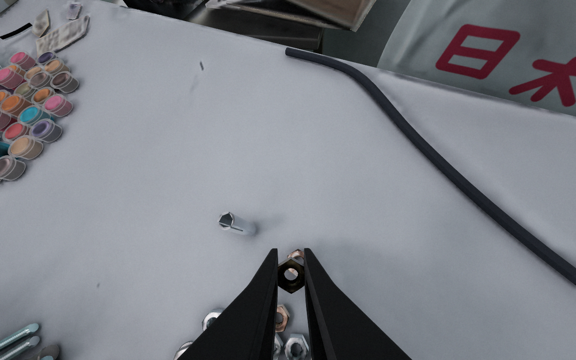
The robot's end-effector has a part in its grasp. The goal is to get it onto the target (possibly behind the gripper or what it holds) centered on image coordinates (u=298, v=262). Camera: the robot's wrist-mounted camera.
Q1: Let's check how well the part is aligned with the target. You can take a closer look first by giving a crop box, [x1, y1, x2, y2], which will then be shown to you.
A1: [280, 220, 380, 320]
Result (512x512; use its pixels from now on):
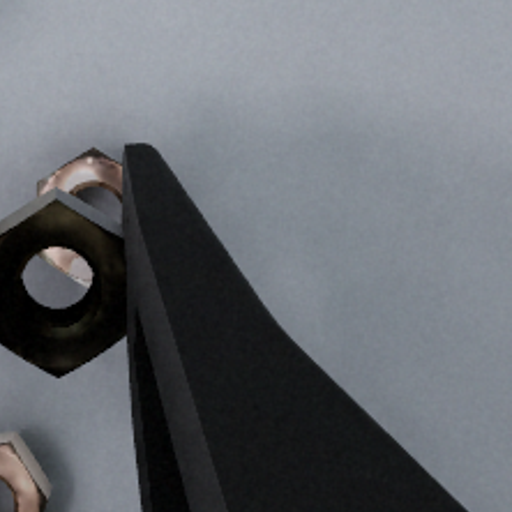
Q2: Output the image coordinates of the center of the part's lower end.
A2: (57, 268)
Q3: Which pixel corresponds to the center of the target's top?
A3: (94, 218)
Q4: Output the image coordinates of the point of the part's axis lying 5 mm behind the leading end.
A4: (57, 282)
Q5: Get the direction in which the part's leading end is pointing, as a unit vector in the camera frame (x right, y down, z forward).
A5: [0.01, 0.17, 0.99]
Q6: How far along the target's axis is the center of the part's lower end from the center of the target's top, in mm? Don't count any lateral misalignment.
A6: Hard to tell when looking along the axis: probably 18 to 33 mm. A look from the side would help.
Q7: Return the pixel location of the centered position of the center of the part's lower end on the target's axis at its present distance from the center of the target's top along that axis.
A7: (77, 231)
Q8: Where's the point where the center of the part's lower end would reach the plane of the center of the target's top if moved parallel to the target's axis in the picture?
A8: (77, 248)
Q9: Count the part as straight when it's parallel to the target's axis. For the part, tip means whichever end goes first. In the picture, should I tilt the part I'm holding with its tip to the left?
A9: No
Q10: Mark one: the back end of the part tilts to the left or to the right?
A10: right
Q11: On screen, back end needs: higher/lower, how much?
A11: Higher, 11°
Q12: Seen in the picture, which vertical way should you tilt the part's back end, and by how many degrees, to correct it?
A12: Up, 11°
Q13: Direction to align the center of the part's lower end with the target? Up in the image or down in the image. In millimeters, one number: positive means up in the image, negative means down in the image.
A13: 3.6
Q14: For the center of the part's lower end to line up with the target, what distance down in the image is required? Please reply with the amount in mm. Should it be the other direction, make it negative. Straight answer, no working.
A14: -3.6
